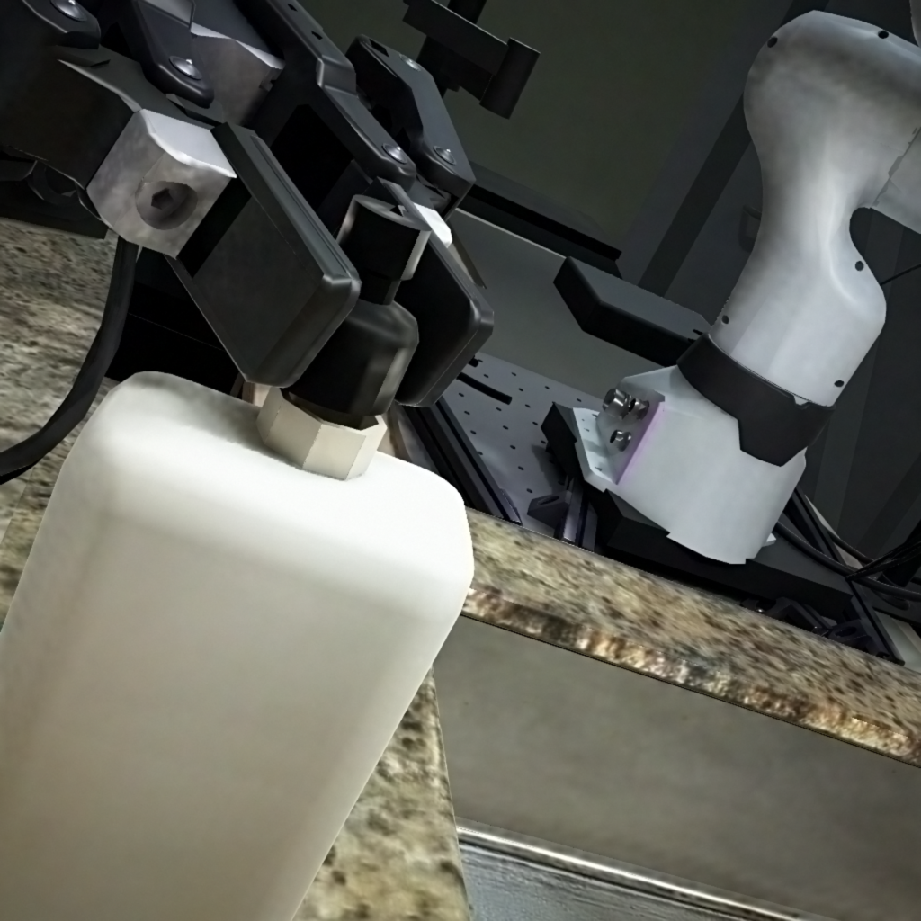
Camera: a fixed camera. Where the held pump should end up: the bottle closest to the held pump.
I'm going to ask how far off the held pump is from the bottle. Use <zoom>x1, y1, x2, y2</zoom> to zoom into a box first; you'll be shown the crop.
<zoom>140, 150, 480, 490</zoom>
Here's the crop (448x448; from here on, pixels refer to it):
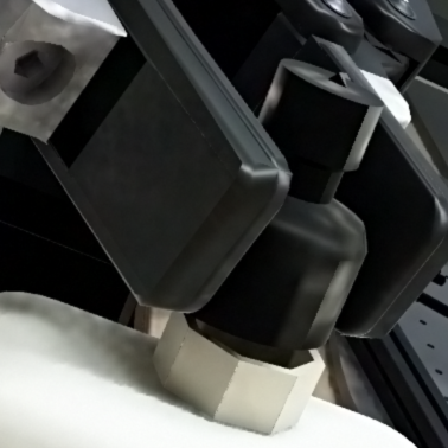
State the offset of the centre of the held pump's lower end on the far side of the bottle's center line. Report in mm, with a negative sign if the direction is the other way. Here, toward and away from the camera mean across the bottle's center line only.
1.3
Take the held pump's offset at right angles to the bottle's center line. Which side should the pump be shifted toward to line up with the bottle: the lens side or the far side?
the lens side
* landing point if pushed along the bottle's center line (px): [234, 320]
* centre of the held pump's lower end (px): [239, 308]
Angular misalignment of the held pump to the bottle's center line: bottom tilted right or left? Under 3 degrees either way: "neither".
neither
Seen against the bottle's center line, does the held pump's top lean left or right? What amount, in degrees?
left, 1 degree
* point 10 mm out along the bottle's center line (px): [283, 262]
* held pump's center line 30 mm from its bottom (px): [333, 85]
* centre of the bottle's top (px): [252, 332]
